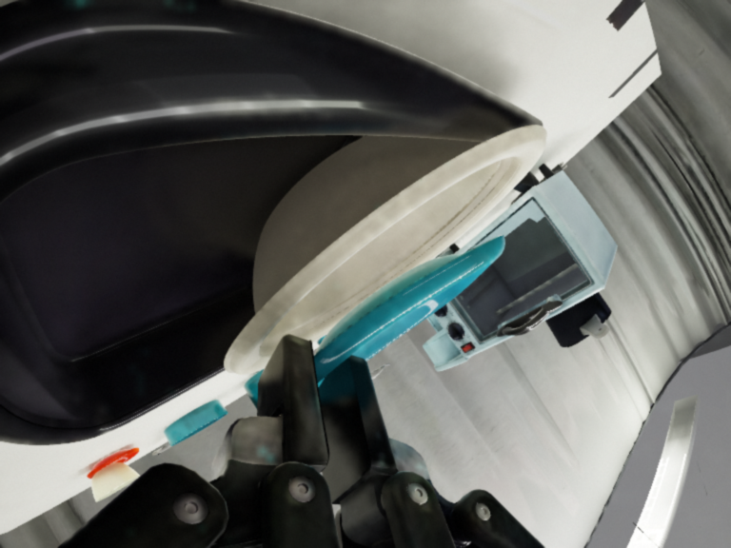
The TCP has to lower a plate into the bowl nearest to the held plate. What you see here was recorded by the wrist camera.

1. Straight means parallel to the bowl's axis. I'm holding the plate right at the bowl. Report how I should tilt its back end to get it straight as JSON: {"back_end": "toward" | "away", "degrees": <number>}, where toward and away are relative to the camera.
{"back_end": "away", "degrees": 5.9}
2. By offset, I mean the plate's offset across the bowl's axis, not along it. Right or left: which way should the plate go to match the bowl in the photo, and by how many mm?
Right, 15 mm
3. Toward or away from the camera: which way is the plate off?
Toward the camera
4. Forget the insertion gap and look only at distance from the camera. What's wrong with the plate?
Too close to the camera.
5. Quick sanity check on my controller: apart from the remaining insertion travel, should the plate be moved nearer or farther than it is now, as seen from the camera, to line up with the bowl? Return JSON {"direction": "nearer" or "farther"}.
{"direction": "farther"}
